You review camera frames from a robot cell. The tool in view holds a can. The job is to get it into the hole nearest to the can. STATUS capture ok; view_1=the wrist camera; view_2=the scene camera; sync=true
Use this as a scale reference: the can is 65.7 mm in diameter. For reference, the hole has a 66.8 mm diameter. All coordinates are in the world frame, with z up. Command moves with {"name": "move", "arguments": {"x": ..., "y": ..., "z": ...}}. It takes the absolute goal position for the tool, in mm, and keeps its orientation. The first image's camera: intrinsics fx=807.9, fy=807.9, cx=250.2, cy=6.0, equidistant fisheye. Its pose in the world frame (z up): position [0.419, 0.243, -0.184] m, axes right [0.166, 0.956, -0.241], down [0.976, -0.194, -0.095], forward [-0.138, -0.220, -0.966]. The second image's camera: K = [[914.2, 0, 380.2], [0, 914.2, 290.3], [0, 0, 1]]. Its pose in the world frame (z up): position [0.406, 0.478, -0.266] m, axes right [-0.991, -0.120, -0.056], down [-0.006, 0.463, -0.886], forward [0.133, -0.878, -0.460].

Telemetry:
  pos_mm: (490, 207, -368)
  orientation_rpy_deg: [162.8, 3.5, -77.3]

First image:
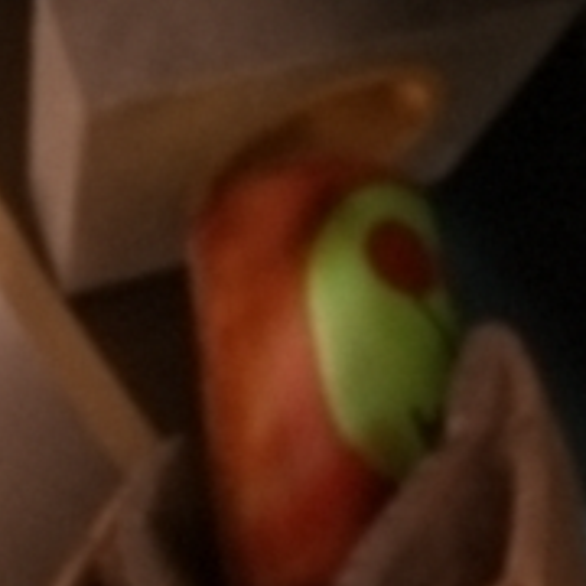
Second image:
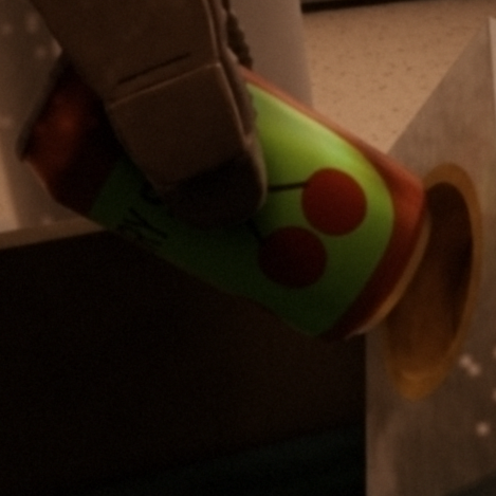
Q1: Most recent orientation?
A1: [162.8, 3.5, -77.3]
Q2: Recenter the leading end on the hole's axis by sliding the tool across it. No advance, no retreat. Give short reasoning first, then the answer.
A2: Now at (490, 207, -368)
Move by (-5, 10, 3)
x: 490 - 5 = 485
y: 207 + 10 = 217
z: -368 + 3 = -365
Answer: {"name": "move", "arguments": {"x": 485, "y": 217, "z": -365}}
